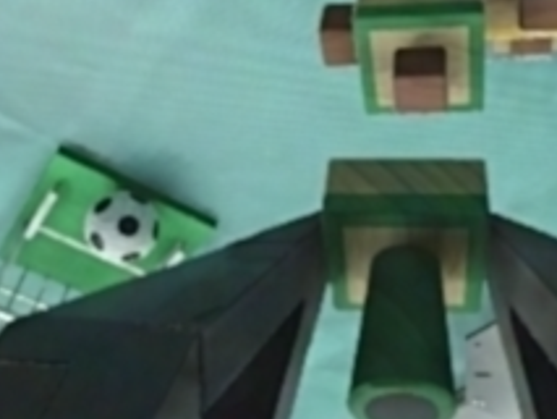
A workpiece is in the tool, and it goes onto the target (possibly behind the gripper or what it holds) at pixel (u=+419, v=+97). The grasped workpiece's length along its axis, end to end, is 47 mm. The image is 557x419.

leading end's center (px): (407, 209)
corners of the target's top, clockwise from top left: (391, 77), (445, 75), (447, 116), (395, 118)
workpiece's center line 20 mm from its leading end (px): (405, 284)
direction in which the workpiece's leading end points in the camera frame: [0.07, -0.71, 0.71]
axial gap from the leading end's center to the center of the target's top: 34.4 mm
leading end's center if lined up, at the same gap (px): (415, 203)
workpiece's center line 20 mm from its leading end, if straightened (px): (403, 285)
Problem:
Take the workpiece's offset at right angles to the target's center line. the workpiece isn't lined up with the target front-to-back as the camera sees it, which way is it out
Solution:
back, away from the camera
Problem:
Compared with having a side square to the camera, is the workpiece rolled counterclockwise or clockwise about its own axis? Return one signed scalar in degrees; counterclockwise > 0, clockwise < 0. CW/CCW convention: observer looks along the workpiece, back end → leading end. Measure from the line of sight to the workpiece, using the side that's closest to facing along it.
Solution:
+2
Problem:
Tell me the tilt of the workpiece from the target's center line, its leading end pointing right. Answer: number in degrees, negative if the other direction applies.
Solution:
-1
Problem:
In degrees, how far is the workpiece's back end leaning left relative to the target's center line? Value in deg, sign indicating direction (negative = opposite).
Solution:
-1
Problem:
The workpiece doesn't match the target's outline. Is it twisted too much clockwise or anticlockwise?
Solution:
clockwise
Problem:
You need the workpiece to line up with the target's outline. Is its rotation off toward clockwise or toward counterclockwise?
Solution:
It's off toward clockwise.
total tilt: 2°
